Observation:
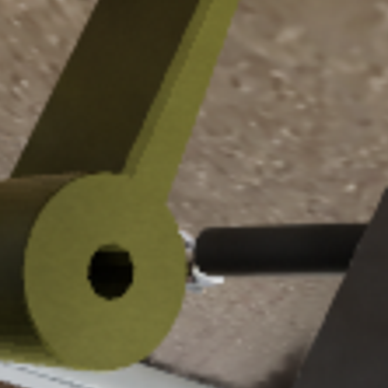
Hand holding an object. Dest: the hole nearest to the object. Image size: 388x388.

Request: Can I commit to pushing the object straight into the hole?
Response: No. Tilt the object's rear end 8° toward the viewer, pivoting on its leading end. Shift the object 2.4 mm toward the bottom of the picture and 2.7 mm away from the viewer. Then guide it straight in.
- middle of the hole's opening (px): (111,271)
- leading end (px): (207,252)
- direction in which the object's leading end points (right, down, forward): [-0.85, 0.02, 0.52]
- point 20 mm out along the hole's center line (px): (218,273)
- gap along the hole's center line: 21.0 mm
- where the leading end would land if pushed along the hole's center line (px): (94,252)
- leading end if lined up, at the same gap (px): (224,273)
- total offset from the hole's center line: 3.6 mm
